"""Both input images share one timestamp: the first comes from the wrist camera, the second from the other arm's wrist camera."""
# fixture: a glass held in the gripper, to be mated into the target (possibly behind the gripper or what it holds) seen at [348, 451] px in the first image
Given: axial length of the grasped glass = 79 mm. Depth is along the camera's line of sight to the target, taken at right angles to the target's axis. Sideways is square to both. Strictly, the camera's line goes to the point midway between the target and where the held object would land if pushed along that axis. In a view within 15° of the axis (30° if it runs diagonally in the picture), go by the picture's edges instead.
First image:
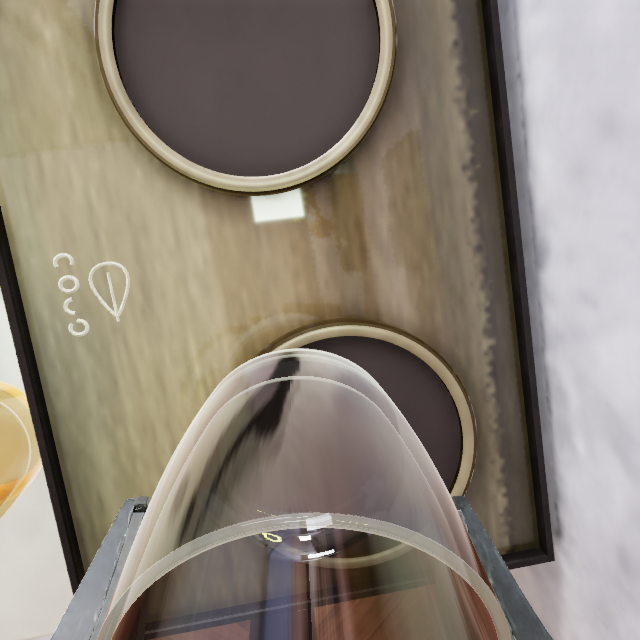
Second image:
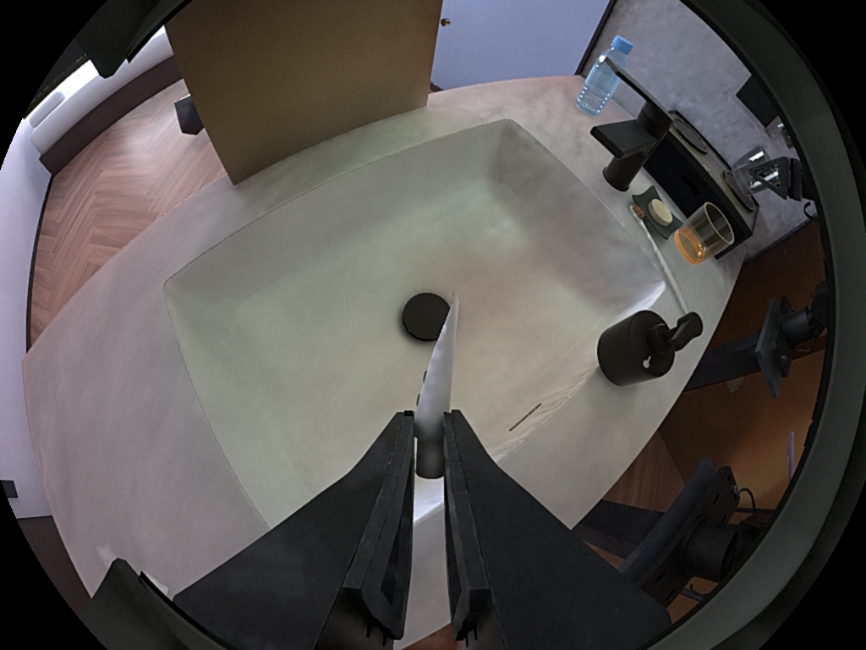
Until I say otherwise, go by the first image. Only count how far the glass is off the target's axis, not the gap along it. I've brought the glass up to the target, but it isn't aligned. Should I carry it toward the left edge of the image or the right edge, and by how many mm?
The right edge, 15.6 mm
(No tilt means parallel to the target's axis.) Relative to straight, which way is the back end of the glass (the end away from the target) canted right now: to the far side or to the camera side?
Far side
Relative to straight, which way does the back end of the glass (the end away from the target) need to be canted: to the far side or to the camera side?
Camera side
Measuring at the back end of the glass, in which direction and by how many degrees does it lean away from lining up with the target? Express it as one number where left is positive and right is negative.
+2.1°
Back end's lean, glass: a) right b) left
b
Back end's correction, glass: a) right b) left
a
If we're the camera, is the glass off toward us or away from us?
toward us
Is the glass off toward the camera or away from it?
toward
